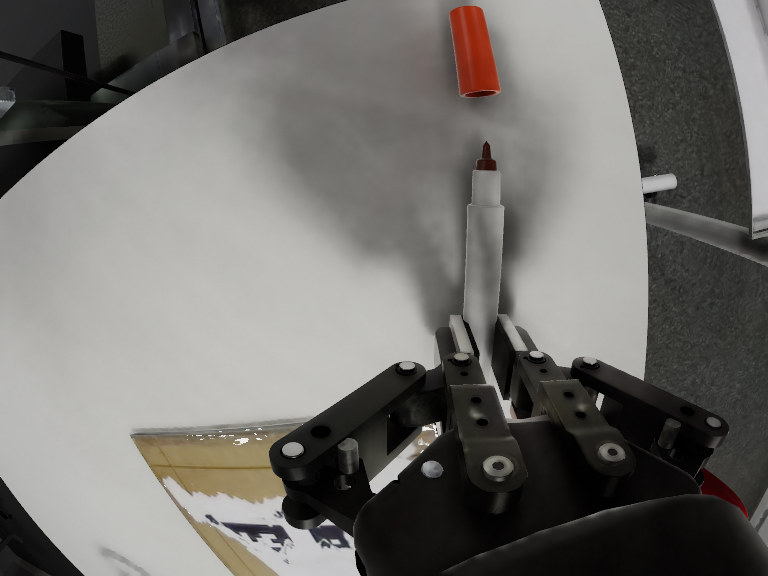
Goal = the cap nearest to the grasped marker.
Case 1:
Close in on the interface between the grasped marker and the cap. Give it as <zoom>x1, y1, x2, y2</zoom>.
<zoom>380, 70, 540, 230</zoom>
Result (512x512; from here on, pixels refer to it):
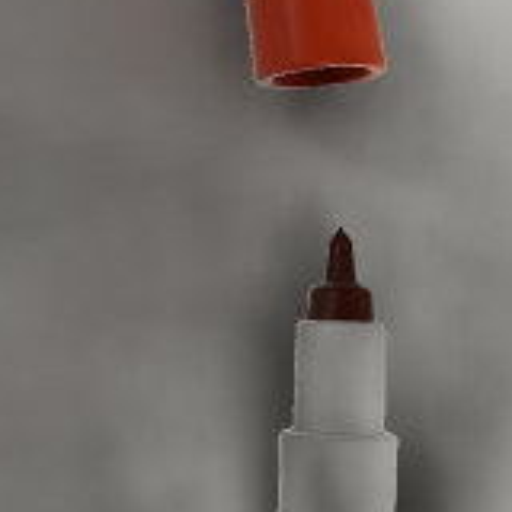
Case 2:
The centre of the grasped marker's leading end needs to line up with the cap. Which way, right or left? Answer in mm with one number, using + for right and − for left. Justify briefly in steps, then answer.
Leading end at (340, 226), cap at (321, 77)
Gap along the axis ≈ 18.9 mm
Pushed straight in, it lands at (320, 79)
Its miss has a component of 2.0 px left
Scale that way ≈ 8.05 px/mm
Offset = 2.0 / 8.05 = 0.2 mm
So: 0.2
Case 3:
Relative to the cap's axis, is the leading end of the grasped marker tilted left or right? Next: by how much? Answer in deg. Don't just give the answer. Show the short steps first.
Leading end at (340, 226)
30 mm back along its center line: (337, 463)
If it were straight, that would be at (365, 462)
The difference has a component of 27.8 px left
At about 7.79 px/mm, that's 27.8 / 7.79 = 3.6 mm
Its rear end leans asin(3.6 / 30) = 7° that way, so its leading end points right
So: Right, 7 deg
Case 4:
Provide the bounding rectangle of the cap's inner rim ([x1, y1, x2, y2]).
[273, 67, 370, 86]
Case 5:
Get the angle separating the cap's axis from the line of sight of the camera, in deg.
80 deg
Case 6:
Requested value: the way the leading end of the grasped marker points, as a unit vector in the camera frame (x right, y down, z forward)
[-0.02, -0.95, -0.30]
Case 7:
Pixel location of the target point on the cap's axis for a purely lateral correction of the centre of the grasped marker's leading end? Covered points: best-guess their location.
(342, 225)
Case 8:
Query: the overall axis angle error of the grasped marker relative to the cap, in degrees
7 deg
